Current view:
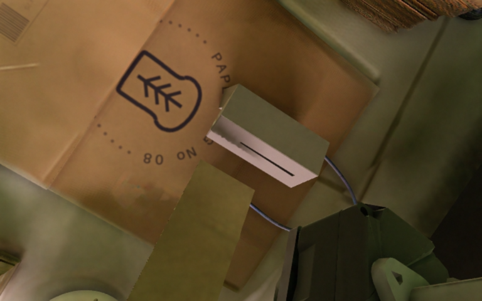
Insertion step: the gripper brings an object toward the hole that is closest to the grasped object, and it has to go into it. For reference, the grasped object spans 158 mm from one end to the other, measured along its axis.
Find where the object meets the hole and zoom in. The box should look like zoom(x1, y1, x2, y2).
zoom(120, 51, 370, 301)
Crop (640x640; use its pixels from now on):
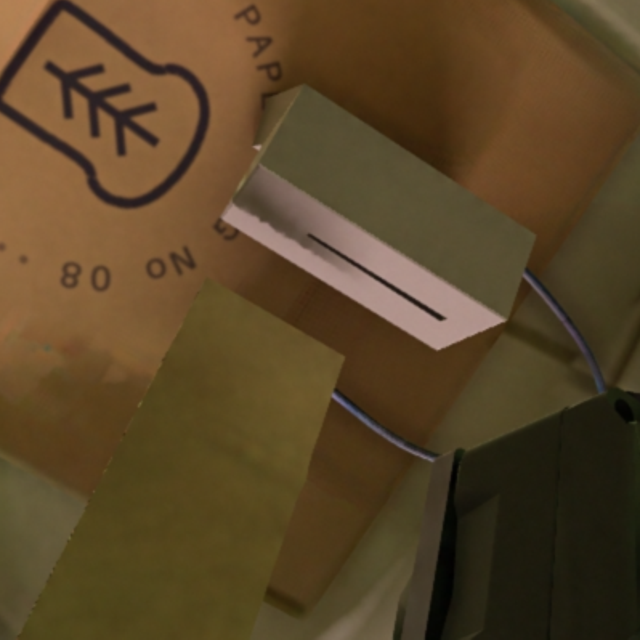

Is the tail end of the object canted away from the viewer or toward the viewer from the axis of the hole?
toward

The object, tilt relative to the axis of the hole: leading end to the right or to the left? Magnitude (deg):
4 degrees left

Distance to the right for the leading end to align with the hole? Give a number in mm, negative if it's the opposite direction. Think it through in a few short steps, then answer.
Leading end at (276, 317), hole at (376, 278)
Gap along the axis ≈ 22.5 mm
Pushed straight in, it lands at (309, 253)
Its miss has a component of 71.6 px to the left
Scale that way ≈ 3.48 px/mm
Offset = 71.6 / 3.48 = 20.6 mm
Answer: 20.6

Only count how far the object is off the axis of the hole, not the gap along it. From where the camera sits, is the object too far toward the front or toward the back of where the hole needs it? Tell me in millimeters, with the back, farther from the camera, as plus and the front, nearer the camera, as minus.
+4.0 mm

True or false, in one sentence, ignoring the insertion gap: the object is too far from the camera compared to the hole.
True, it is too far from the camera.

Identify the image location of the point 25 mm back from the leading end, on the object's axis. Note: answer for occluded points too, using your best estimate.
(246, 389)

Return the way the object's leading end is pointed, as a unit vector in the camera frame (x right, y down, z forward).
[0.28, -0.68, 0.68]
